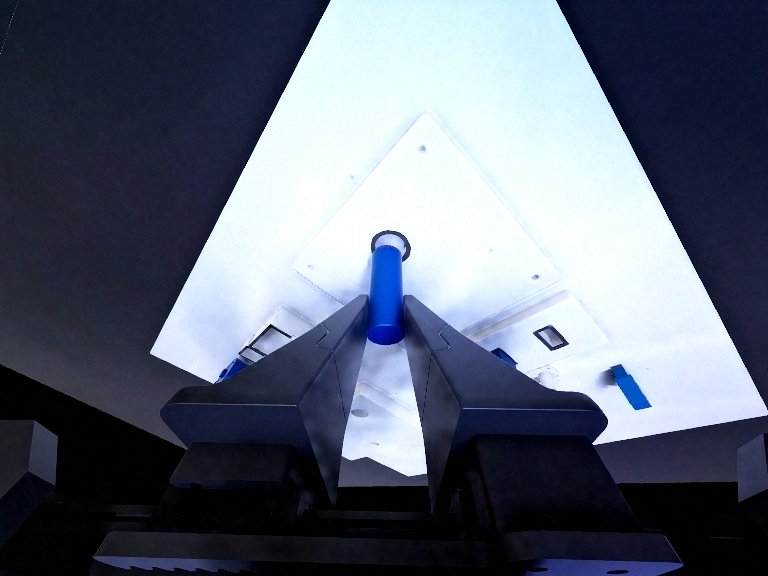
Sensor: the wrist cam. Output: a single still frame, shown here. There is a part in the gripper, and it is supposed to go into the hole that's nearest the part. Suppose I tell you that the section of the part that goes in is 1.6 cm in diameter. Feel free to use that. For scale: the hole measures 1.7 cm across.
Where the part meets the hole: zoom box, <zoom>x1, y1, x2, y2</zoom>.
<zoom>290, 200, 450, 360</zoom>
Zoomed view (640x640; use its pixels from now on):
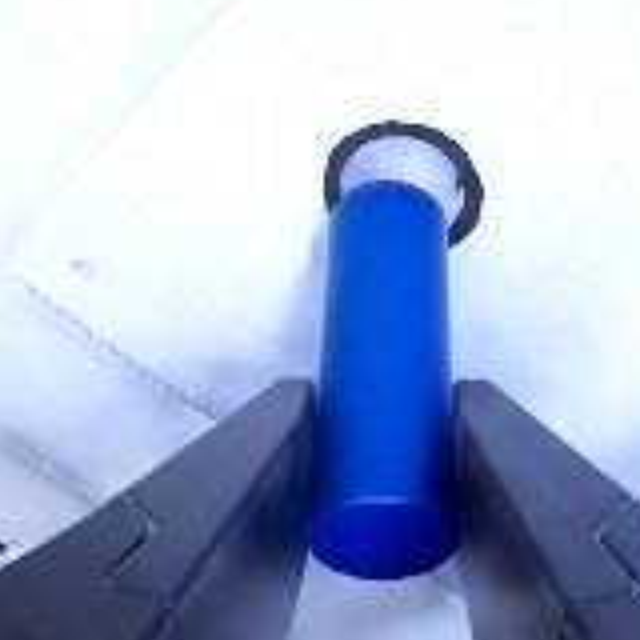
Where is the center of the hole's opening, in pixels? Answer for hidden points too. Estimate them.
(400,193)
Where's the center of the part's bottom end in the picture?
(387,224)
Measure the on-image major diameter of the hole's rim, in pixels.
126 px
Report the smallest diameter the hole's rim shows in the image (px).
108 px
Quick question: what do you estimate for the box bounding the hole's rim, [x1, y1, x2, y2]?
[339, 137, 463, 246]
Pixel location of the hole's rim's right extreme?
(462,207)
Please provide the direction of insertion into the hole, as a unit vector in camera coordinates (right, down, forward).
[0.14, -0.63, 0.76]
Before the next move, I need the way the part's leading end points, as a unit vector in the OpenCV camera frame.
[0.01, -0.75, 0.67]
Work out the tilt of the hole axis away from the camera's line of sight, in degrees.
32 deg
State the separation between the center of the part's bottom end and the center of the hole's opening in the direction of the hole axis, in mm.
5 mm
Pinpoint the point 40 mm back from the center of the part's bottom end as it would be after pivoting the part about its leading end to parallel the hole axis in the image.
(338,431)
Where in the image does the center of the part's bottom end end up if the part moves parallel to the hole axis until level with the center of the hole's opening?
(392,205)
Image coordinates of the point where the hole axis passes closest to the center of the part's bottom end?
(396,213)
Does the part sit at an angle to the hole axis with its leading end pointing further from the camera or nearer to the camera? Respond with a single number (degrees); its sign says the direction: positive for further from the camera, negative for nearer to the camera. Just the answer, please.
-7
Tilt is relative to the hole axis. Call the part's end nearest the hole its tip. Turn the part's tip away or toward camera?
away
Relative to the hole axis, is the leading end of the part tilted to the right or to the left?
left
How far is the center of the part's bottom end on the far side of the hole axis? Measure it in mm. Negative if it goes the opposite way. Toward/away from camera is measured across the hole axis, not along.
2
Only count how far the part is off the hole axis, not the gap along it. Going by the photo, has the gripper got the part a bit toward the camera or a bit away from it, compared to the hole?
A bit away from the camera, 2 mm.
